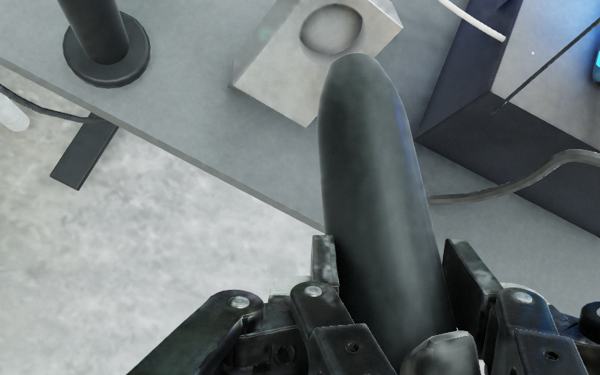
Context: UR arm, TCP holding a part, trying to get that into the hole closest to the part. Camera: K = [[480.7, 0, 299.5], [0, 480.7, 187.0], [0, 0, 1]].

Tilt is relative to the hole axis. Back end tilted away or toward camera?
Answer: away
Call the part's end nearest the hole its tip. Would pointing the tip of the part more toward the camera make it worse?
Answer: Yes
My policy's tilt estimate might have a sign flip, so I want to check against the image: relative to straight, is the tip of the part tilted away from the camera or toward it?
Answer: The tip is tilted toward the camera.
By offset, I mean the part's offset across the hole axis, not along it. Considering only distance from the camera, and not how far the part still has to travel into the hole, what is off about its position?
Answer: It is too far from the camera
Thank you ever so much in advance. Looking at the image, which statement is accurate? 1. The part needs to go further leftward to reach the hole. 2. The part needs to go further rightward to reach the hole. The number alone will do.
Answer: 1
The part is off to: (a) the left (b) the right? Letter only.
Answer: b
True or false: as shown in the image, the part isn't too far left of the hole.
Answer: True
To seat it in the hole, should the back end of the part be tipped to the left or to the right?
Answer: right
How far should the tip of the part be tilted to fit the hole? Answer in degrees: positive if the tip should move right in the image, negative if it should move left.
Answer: -4°
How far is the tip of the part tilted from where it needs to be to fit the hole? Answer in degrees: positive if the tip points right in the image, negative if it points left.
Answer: +4°
